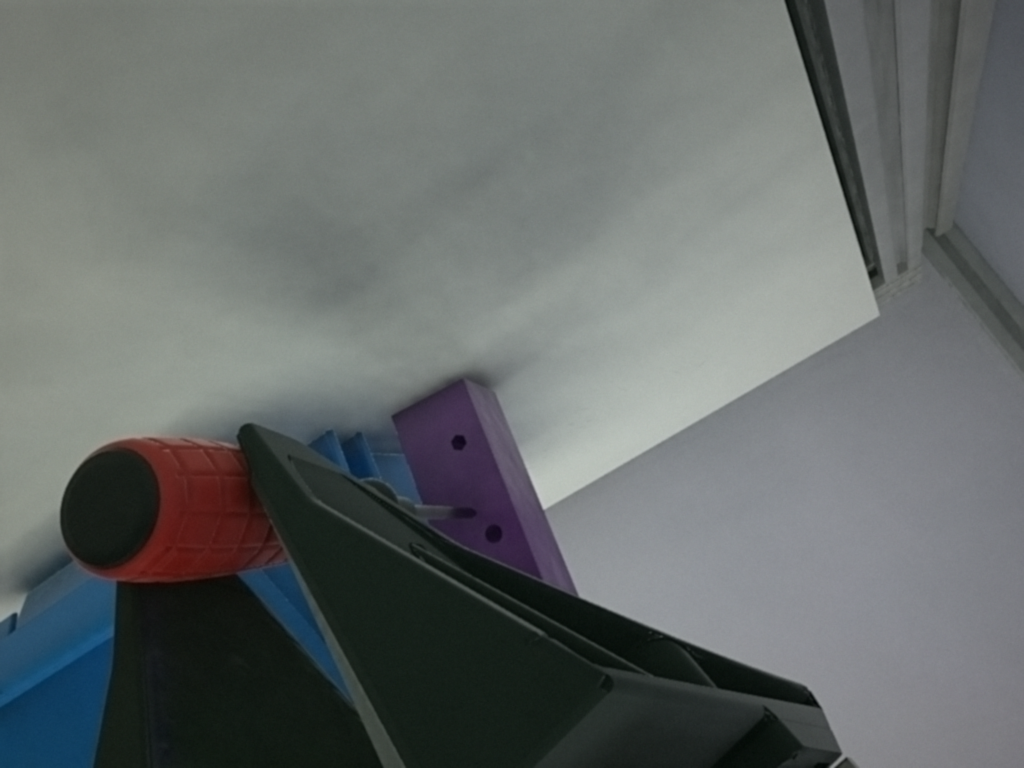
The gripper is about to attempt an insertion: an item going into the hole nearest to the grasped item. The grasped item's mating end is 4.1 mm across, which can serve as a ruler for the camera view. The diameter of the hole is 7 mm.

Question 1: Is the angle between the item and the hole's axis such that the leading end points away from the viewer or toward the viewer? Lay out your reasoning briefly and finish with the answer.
Leading end at (474, 513)
50 mm back along its center line: (423, 512)
If it were straight, that would be at (412, 515)
The difference has a component of 11.1 px toward the viewer
At about 2.94 px/mm, that's 11.1 / 2.94 = 3.8 mm
Its back end leans asin(3.8 / 50) = 4° that way, so its leading end points away from the viewer
Answer: away
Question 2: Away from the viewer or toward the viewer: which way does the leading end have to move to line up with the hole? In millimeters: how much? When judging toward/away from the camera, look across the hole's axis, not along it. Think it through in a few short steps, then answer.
Leading end at (474, 513), hole at (493, 533)
Gap along the axis ≈ 2.3 mm
Pushed straight in, it lands at (477, 513)
Its miss has a component of 15.1 px away from the viewer
Scale that way ≈ 2.46 px/mm
Offset = 15.1 / 2.46 = 6.1 mm
Answer: 6.1 mm toward
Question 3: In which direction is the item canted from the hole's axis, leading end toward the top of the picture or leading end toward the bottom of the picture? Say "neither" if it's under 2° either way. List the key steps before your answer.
Leading end at (474, 513)
50 mm back along its center line: (423, 512)
If it were straight, that would be at (412, 515)
The difference has a component of 2.1 px toward the top of the picture
At about 3.33 px/mm, that's 2.1 / 3.33 = 0.6 mm
Its back end leans asin(0.6 / 50) = 1° that way, so its leading end points toward the bottom of the picture
Answer: neither
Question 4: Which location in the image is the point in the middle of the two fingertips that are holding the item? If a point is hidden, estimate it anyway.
(239, 484)
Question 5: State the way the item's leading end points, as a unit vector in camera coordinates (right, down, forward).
[0.26, 0.19, 0.95]
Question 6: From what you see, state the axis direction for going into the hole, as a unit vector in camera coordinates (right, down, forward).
[0.33, 0.17, 0.93]
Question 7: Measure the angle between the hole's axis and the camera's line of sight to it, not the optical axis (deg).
21
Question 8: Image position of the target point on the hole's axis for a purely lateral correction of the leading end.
(491, 534)
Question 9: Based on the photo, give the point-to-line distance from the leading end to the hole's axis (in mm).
10.1
